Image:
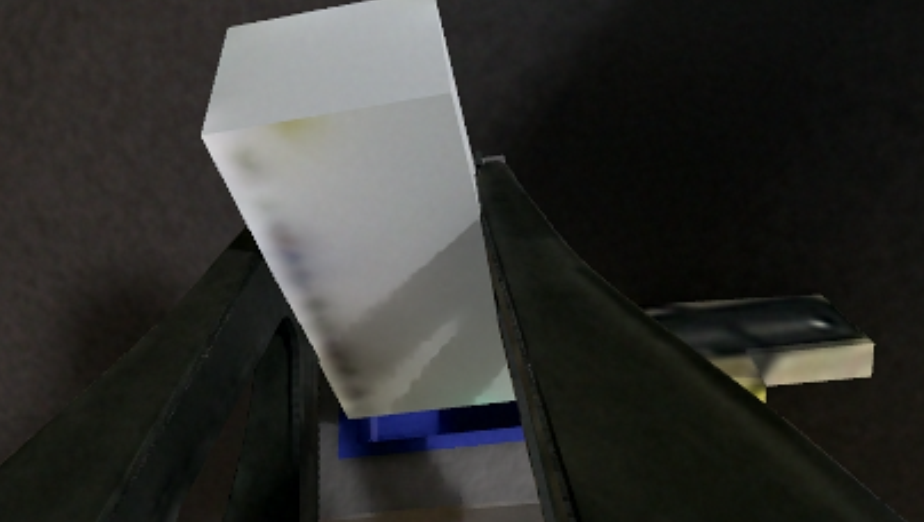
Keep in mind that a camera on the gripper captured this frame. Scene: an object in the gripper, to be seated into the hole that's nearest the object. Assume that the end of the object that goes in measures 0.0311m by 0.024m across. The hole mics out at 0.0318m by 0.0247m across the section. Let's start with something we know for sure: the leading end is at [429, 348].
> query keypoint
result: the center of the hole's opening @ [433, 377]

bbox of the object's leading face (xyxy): [348, 284, 524, 419]
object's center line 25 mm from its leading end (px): [407, 262]
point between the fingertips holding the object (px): [387, 210]
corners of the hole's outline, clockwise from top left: [357, 335], [503, 317], [523, 426], [356, 443]
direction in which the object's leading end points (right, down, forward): [0.21, 0.73, 0.65]
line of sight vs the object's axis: 33 degrees
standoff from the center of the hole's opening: 16 mm
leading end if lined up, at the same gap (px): [421, 331]
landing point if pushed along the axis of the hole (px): [440, 393]
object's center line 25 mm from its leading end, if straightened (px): [405, 258]
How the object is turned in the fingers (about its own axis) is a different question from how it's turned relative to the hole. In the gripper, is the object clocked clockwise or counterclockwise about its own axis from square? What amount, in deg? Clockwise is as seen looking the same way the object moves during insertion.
0 degrees
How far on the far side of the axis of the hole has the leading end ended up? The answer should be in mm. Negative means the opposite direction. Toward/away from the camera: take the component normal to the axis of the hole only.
-4
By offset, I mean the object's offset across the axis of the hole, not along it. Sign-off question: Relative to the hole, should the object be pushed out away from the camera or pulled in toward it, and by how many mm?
Out away from the camera, 4 mm
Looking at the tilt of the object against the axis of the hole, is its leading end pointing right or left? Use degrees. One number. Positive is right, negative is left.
0
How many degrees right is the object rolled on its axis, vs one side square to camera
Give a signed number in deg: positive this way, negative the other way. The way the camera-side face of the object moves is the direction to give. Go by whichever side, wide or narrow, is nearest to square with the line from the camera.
-8
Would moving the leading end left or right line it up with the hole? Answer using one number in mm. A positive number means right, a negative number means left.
-1
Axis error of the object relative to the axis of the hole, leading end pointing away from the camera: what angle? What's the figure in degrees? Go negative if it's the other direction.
+2
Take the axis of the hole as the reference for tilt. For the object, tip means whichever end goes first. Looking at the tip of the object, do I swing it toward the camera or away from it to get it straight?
Toward
